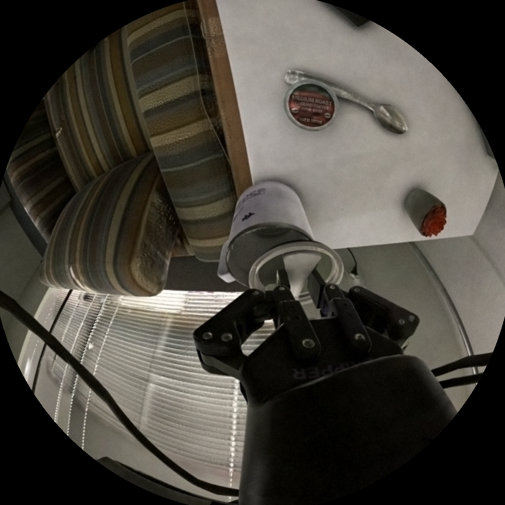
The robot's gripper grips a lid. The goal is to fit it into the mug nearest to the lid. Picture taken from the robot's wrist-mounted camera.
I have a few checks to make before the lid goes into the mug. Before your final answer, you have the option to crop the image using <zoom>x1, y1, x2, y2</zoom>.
<zoom>150, 120, 400, 370</zoom>
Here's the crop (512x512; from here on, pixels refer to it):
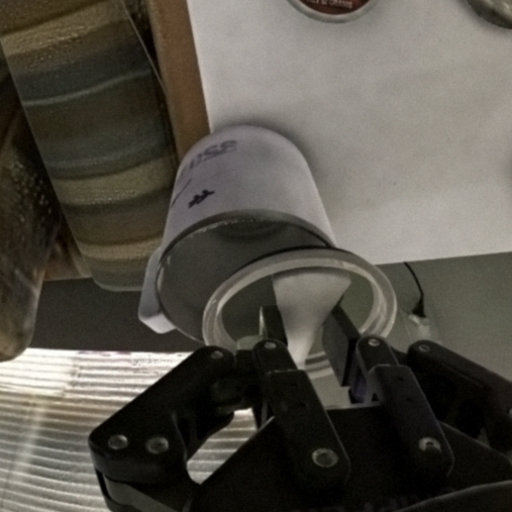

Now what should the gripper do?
Move the lid 21 mm left and 13 mm towards the camera. Then push it straight in.

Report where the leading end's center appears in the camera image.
(298, 313)

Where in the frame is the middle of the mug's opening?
(250, 297)

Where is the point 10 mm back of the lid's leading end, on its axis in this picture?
(301, 330)

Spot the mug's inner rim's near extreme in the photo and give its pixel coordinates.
(236, 221)

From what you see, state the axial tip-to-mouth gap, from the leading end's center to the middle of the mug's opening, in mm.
3 mm

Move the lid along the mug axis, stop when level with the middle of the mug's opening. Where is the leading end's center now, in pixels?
(298, 309)

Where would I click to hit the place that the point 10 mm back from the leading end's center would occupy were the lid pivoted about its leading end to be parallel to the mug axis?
(301, 330)

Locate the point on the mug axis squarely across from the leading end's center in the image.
(251, 301)
